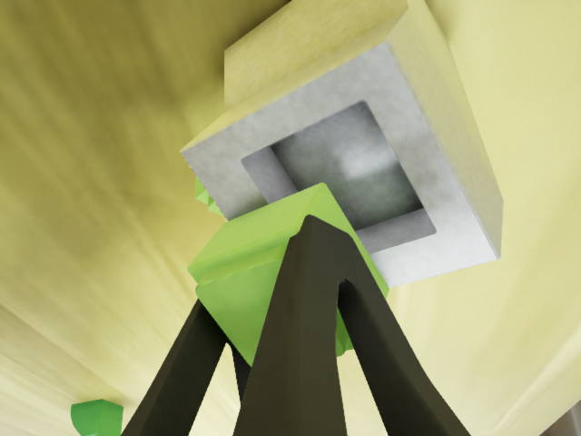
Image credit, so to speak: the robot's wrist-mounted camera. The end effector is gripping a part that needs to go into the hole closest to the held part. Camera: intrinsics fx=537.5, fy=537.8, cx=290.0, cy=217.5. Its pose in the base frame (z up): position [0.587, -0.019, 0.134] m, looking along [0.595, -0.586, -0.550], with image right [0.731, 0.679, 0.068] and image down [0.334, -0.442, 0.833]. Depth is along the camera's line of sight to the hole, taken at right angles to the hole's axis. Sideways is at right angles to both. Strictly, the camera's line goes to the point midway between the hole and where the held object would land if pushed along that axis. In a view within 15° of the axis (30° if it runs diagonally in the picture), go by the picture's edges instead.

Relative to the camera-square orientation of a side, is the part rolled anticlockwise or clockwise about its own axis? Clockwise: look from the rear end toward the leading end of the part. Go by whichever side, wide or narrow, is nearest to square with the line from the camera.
Clockwise
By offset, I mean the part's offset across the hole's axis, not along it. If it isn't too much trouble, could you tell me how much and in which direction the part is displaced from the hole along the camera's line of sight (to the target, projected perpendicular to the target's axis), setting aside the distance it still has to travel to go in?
19.6 mm away from the camera
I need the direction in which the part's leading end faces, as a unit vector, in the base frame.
[0.54, 0.00, -0.84]
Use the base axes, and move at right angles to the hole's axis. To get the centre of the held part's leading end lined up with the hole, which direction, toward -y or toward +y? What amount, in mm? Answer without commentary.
+y, 17.6 mm
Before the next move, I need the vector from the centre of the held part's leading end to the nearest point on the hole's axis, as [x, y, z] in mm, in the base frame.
[-7.1, 17.6, -4.6]
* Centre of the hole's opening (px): (335, 195)
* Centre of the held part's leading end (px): (304, 255)
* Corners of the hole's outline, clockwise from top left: (239, 159), (364, 98), (438, 233), (312, 271)
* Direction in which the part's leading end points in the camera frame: [0.34, -0.52, 0.78]
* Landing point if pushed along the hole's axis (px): (305, 253)
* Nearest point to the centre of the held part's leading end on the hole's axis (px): (334, 197)
